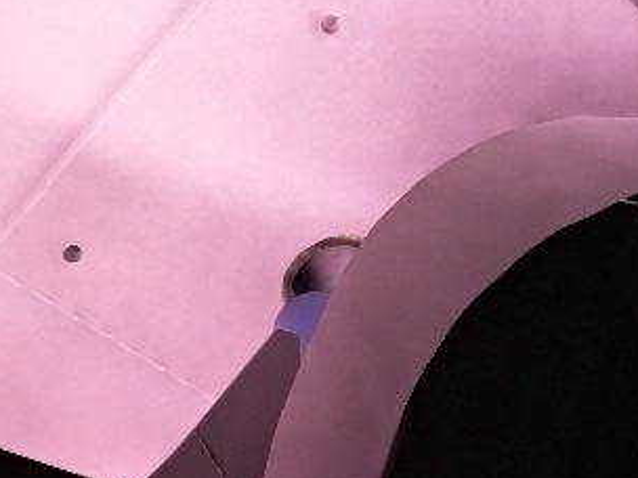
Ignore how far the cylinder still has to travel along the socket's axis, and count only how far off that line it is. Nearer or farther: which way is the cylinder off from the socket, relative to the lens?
Farther
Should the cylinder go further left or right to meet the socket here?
right
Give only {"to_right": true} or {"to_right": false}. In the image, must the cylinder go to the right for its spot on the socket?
{"to_right": true}
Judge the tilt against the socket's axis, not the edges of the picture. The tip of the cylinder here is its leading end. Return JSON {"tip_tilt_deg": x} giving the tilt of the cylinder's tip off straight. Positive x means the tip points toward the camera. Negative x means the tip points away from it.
{"tip_tilt_deg": -17}
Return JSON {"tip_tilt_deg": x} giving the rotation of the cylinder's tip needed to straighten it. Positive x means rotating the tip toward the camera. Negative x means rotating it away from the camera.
{"tip_tilt_deg": 17}
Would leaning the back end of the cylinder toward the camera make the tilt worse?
Yes
